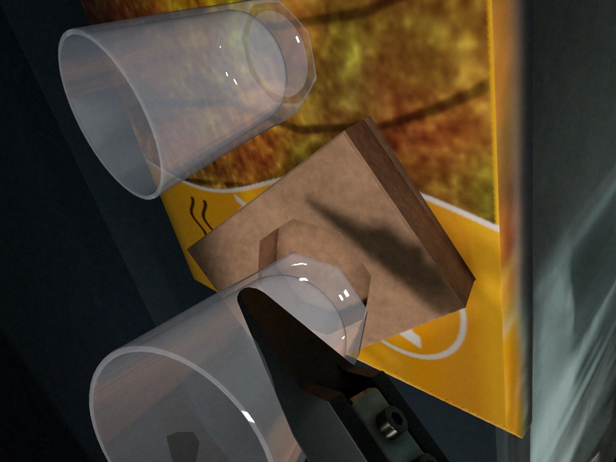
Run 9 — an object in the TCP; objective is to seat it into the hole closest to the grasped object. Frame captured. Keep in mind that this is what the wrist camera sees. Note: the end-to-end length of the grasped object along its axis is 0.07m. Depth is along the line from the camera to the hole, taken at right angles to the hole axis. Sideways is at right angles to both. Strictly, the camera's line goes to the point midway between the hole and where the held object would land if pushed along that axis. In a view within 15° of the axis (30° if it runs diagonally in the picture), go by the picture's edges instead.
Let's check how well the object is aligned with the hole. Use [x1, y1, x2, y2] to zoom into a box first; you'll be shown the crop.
[130, 122, 470, 462]
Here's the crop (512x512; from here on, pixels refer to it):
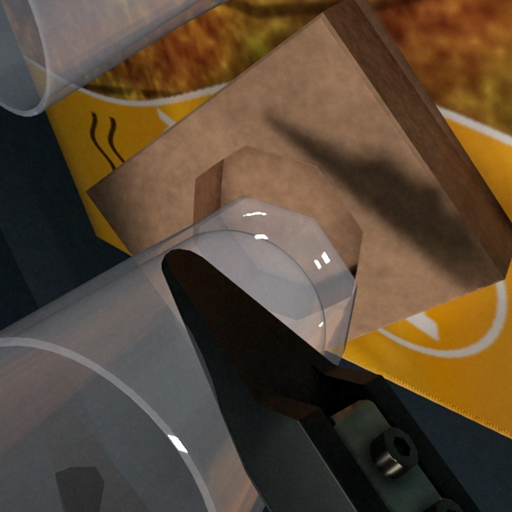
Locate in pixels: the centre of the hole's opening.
x=271, y=236
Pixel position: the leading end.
x=271, y=281
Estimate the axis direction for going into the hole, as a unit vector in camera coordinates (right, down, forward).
[0.43, -0.38, 0.82]
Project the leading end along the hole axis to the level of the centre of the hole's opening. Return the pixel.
x=292, y=256
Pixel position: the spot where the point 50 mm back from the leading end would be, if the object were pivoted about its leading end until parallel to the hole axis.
x=144, y=432
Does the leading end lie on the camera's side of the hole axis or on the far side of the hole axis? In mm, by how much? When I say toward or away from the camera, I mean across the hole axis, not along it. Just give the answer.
Far side, 0.5 mm
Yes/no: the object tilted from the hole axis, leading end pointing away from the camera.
Yes
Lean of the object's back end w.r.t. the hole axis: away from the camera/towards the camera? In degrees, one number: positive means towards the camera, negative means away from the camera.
4
